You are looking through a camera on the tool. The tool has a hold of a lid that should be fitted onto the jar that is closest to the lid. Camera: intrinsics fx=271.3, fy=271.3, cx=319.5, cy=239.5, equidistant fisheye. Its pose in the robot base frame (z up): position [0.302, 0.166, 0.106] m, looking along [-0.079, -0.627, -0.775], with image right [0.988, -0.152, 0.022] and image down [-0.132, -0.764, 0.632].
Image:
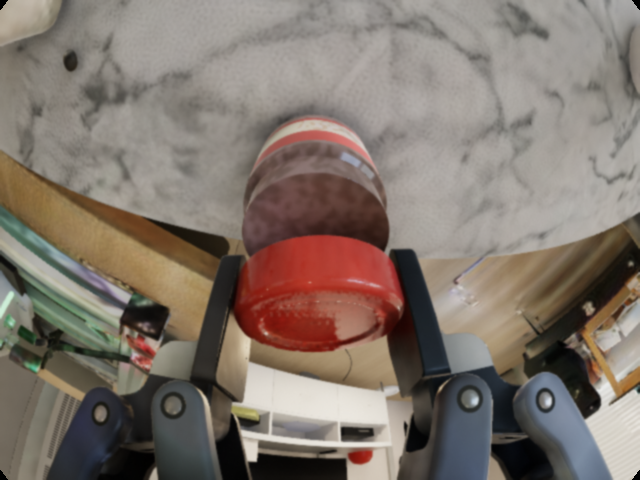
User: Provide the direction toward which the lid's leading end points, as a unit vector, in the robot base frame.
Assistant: [0.00, 0.18, -0.98]
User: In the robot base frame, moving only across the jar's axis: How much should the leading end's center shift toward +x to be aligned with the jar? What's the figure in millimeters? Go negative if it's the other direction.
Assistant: +1.4
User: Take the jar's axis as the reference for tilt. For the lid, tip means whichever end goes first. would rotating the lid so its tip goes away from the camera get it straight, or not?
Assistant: yes
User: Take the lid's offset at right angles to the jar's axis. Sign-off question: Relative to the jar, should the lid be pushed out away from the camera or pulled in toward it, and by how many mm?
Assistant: In toward the camera, 11.8 mm
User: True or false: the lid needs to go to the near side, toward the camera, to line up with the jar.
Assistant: True
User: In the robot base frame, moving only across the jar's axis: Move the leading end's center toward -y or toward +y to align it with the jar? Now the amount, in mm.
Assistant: +y, 11.7 mm
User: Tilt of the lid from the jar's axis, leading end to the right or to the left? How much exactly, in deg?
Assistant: left, 1.2 degrees
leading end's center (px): [317, 286]
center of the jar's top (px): [315, 241]
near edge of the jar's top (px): [314, 171]
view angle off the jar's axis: 39.4 degrees
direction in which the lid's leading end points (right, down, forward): [-0.04, -0.76, 0.65]
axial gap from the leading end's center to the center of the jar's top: 5.7 mm
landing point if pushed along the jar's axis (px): [317, 271]
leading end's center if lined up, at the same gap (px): [316, 255]
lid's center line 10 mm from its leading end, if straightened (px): [318, 315]
